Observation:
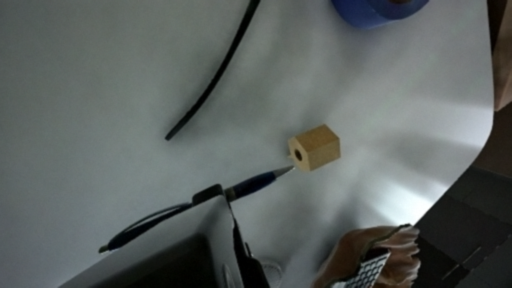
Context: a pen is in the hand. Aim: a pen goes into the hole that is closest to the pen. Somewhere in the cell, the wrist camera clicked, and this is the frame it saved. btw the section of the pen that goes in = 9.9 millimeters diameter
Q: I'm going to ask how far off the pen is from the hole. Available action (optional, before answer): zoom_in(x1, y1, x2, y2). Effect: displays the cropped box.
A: zoom_in(250, 100, 350, 200)
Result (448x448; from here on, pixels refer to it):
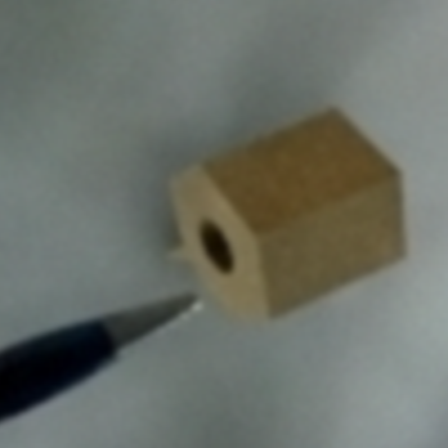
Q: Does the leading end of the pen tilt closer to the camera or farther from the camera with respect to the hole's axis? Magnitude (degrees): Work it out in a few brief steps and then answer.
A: If it were straight, the pen would be seen about 71° from end-on
It's seen about 69° from end-on
Its tail end leans 71 - 69 = 2° closer to the camera, so its leading end points farther from the camera
So: Farther, 2°
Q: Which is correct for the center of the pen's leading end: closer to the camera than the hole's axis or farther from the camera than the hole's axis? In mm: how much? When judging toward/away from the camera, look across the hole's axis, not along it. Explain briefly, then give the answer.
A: Leading end at (196, 299), hole at (215, 245)
Gap along the axis ≈ 7.1 mm
Pushed straight in, it lands at (229, 284)
Its miss has a component of 4.4 px farther from the camera
Scale that way ≈ 2.07 px/mm
Offset = 4.4 / 2.07 = 2.1 mm
So: Farther, 2.1 mm
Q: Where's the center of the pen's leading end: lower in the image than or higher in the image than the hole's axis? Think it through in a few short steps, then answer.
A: Leading end at (196, 299), hole at (215, 245)
Gap along the axis ≈ 7.1 mm
Pushed straight in, it lands at (229, 284)
Its miss has a component of 41.9 px down in the image
Scale that way ≈ 5.52 px/mm
Offset = 41.9 / 5.52 = 7.6 mm
So: Lower
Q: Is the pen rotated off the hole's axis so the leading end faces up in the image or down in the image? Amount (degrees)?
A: Down, 1°
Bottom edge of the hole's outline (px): (229, 273)
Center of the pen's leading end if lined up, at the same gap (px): (181, 260)
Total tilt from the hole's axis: 2°
